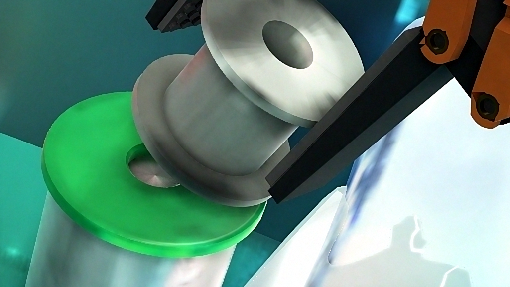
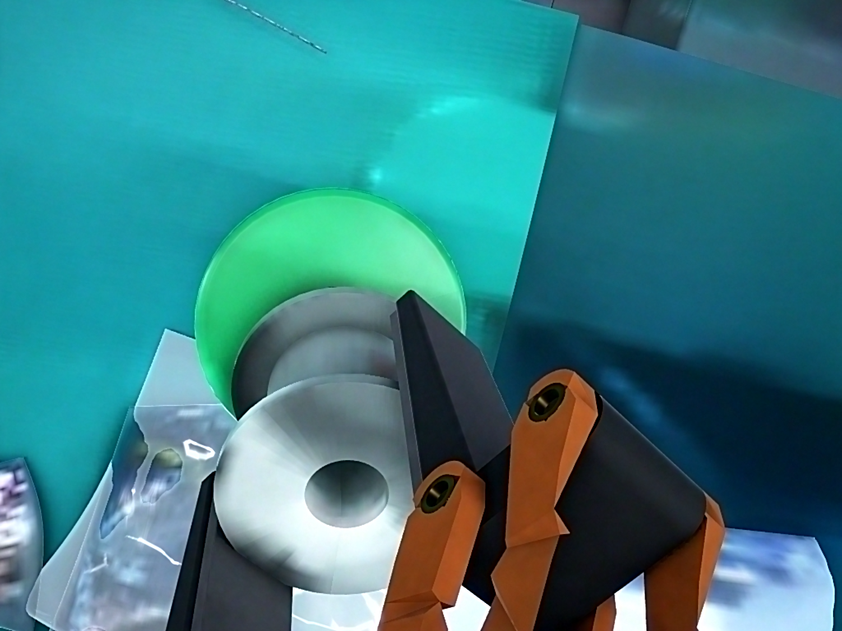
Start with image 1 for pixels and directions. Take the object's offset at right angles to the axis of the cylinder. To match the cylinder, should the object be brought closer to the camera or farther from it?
Closer
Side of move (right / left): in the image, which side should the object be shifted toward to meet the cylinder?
Left
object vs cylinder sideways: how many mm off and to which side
11 mm, right
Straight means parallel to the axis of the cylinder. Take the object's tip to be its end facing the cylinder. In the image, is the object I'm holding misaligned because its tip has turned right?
No
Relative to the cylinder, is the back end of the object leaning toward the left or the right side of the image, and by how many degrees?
Toward the right side, 19 degrees
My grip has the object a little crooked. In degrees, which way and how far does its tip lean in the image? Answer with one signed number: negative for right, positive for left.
19°
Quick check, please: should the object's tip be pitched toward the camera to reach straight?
Yes
